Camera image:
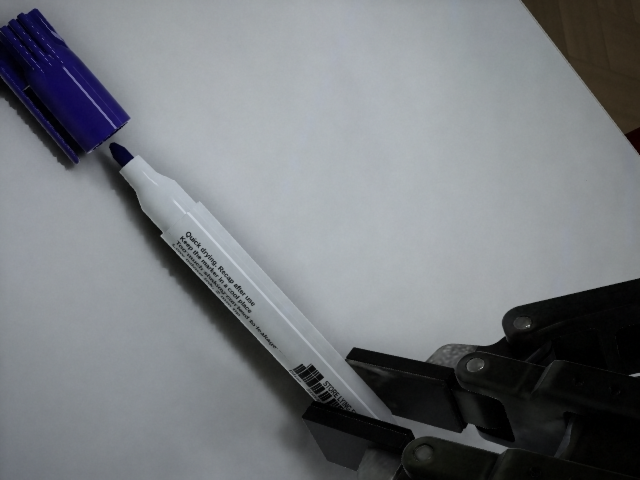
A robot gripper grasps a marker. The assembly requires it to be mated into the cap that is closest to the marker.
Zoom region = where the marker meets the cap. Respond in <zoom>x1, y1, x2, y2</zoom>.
<zoom>40, 100, 180, 240</zoom>
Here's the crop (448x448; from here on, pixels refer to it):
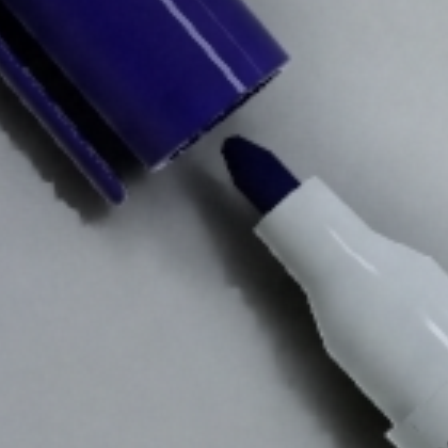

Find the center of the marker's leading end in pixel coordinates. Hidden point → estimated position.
(225, 138)

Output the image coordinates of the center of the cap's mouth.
(222, 116)

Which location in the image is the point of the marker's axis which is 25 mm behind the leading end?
(421, 350)

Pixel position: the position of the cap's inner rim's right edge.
(282, 68)

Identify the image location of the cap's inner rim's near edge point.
(220, 113)

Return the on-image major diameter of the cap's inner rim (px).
152 px

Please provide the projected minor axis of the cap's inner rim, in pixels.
7 px

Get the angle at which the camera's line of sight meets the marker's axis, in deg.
83°

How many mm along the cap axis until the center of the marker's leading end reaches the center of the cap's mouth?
1.5 mm

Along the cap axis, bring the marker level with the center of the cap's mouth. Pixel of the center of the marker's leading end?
(213, 124)

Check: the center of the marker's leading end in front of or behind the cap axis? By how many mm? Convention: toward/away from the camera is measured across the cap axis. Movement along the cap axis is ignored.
Unclear from this view: somewhere between 19.0 mm in front and 9.0 mm behind. I'd look again from closer, or from another side.

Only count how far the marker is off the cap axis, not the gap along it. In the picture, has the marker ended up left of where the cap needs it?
Yes

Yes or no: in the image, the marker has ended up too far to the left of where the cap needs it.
Yes
